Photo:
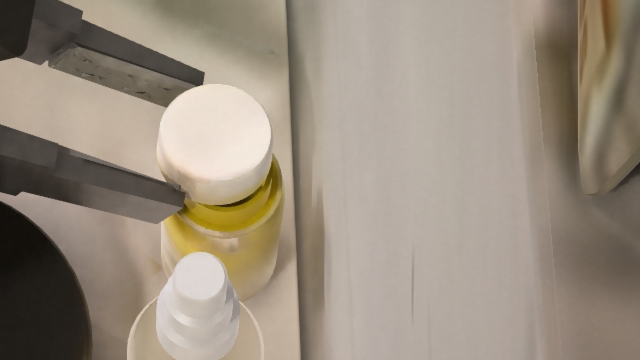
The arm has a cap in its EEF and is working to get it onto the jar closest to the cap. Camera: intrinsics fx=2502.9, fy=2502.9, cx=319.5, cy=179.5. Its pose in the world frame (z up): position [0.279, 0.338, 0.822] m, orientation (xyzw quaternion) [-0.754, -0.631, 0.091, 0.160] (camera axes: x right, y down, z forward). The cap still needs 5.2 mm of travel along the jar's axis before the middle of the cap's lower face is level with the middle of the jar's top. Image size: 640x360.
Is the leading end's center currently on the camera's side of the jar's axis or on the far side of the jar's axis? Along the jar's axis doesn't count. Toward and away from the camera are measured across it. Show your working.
Leading end at (214, 155), jar at (225, 167)
Gap along the axis ≈ 5.2 mm
Pushed straight on, it lands at (213, 162)
Its miss has a component of 4.1 px away from the camera
Scale that way ≈ 3.4 px/mm
Offset = 4.1 / 3.4 = 1.2 mm
Answer: far side
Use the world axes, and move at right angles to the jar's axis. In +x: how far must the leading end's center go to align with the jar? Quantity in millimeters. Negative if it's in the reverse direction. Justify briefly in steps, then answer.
Move right ≈ 3.4 mm, along [0.24, 0.97, 0.00]
Move away from the camera ≈ -1.2 mm, along [-0.97, 0.24, 0.00]
x: 3.4 × 0.24 + -1.2 × -0.97 = 2.0 mm
Answer: 2.0
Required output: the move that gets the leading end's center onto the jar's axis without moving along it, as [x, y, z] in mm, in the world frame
[2.0, 3.0, 0.0]
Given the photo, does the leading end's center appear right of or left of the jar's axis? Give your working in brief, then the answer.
Leading end at (214, 155), jar at (225, 167)
Gap along the axis ≈ 5.2 mm
Pushed straight on, it lands at (213, 162)
Its miss has a component of 12.5 px left
Scale that way ≈ 3.64 px/mm
Offset = 12.5 / 3.64 = 3.4 mm
Answer: left
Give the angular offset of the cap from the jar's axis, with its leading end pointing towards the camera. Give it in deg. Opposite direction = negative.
6
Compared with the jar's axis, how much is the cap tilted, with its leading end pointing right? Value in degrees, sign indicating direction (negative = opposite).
-1
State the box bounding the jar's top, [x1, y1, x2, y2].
[178, 124, 272, 211]
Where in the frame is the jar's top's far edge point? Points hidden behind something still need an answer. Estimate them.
(229, 123)
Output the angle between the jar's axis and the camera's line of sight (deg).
21 degrees
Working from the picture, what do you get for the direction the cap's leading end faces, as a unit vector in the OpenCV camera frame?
[-0.09, 0.45, 0.89]
